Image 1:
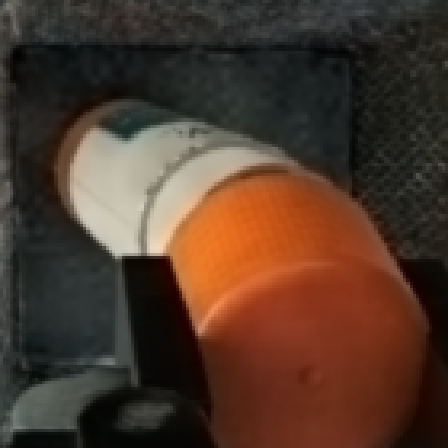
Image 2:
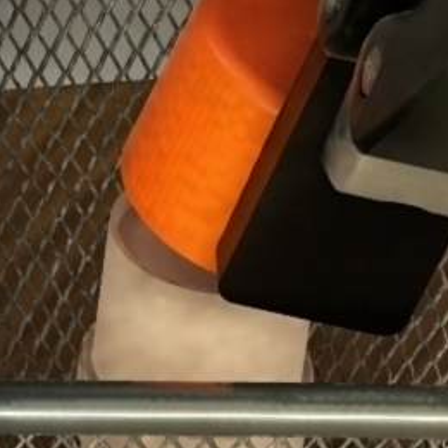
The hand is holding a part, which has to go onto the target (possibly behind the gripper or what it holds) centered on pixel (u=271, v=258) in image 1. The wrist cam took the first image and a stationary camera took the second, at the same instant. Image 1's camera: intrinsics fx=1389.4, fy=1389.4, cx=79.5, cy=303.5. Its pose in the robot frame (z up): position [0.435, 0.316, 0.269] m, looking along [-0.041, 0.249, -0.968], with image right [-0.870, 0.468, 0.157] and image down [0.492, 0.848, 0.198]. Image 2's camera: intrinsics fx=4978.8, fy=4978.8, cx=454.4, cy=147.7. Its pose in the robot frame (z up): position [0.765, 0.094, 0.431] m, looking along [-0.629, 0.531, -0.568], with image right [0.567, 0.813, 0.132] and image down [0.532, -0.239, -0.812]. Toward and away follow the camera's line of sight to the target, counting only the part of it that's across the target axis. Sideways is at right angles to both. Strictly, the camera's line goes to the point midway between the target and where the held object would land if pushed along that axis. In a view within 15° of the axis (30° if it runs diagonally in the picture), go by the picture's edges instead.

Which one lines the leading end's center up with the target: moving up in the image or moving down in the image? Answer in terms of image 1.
Up
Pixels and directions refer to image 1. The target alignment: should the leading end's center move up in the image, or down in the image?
Up
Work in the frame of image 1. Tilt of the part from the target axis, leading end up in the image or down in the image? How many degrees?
Up, 16°
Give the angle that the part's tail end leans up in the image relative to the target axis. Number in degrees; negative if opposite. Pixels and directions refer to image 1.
-16
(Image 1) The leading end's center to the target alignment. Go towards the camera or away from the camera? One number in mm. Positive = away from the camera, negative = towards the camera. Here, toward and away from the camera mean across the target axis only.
0.5
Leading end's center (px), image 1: (271, 279)
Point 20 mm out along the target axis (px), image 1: (323, 287)
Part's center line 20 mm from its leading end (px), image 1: (302, 356)
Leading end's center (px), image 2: (236, 199)
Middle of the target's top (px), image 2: (215, 229)
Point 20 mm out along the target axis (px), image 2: (234, 83)
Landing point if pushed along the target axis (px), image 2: (231, 238)
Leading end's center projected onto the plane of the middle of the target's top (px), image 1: (258, 271)
